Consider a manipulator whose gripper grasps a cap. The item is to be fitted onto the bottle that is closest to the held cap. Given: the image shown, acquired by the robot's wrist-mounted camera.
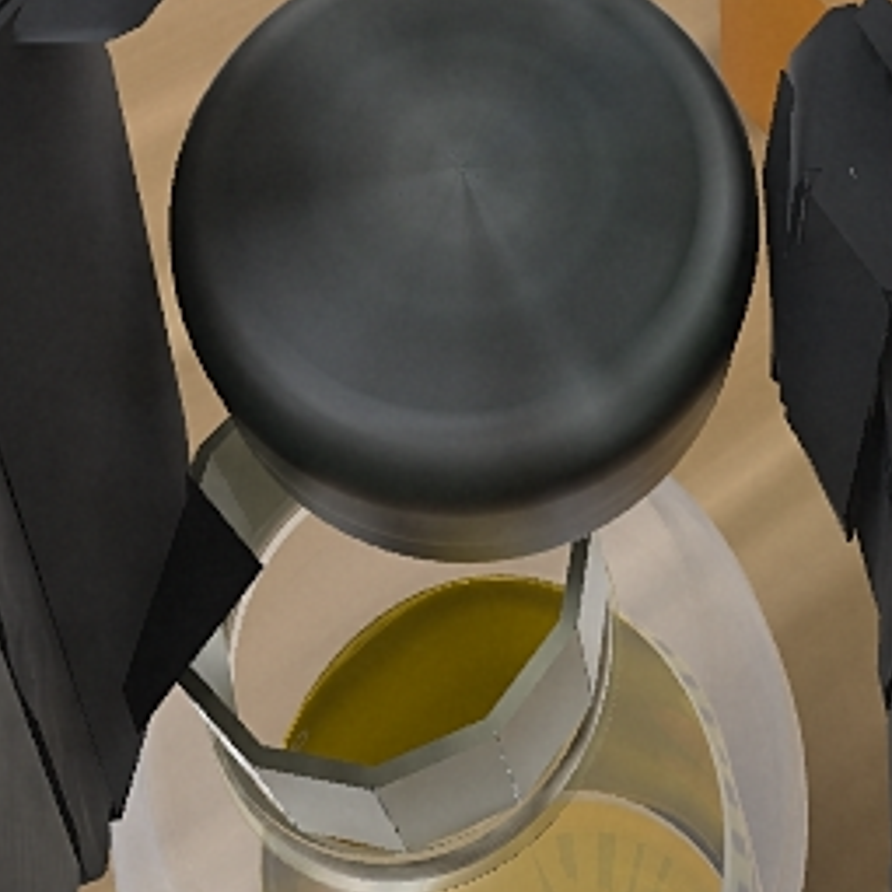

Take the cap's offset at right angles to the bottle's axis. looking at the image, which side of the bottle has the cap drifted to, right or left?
right
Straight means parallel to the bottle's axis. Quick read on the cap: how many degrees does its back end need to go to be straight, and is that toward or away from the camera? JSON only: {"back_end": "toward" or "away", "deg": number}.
{"back_end": "away", "deg": 13}
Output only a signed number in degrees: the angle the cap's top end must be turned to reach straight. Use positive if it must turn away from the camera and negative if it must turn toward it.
13
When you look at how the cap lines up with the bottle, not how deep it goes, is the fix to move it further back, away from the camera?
No
